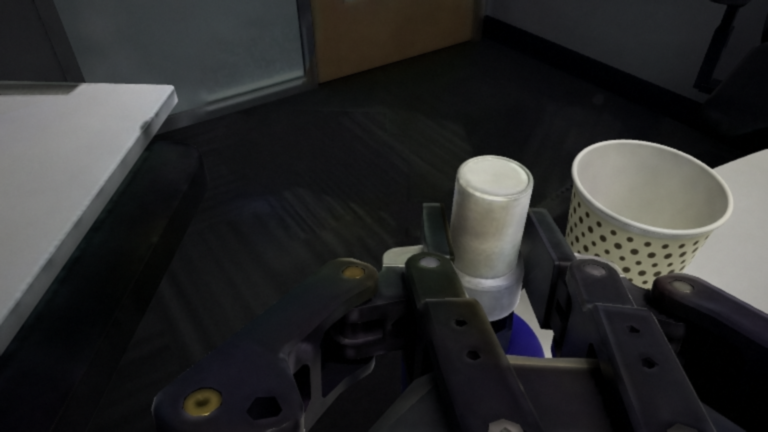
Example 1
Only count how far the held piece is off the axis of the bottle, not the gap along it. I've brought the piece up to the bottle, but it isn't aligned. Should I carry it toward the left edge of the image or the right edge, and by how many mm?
The right edge, 2.4 mm
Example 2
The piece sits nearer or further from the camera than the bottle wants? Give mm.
Further, 7.3 mm.
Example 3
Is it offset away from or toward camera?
Away
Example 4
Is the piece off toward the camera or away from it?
away
